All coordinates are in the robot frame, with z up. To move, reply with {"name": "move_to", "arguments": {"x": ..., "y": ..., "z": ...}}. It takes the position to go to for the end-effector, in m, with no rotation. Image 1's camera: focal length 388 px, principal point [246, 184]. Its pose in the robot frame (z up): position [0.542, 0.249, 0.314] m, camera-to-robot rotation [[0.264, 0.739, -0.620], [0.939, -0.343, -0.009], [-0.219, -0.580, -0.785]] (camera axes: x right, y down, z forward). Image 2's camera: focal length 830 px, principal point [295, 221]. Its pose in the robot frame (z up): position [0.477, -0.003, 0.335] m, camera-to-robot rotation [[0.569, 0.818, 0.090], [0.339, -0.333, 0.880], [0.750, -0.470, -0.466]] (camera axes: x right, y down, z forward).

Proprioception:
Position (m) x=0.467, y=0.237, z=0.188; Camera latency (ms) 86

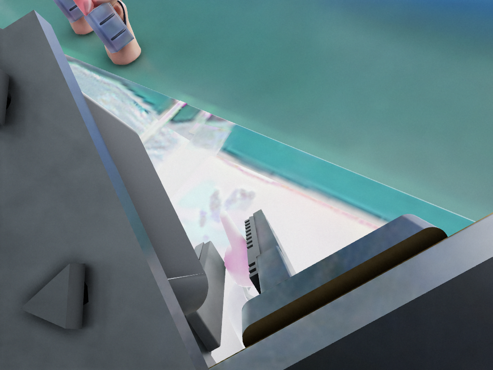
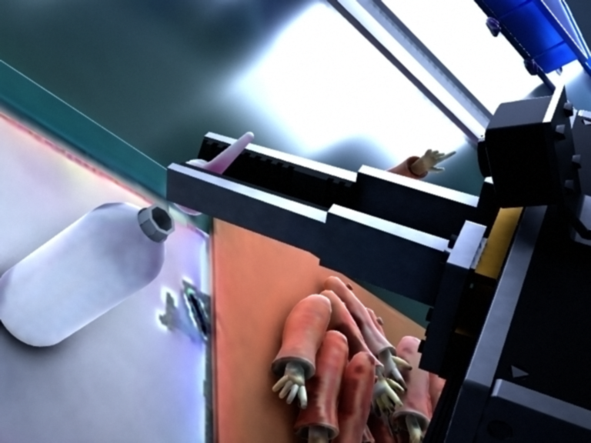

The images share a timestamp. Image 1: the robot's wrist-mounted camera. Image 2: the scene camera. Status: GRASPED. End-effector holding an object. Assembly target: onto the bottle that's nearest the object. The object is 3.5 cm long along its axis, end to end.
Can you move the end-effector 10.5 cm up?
{"name": "move_to", "arguments": {"x": 0.467, "y": 0.237, "z": 0.293}}
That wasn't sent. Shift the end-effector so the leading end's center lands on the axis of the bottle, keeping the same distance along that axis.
{"name": "move_to", "arguments": {"x": 0.469, "y": 0.236, "z": 0.188}}
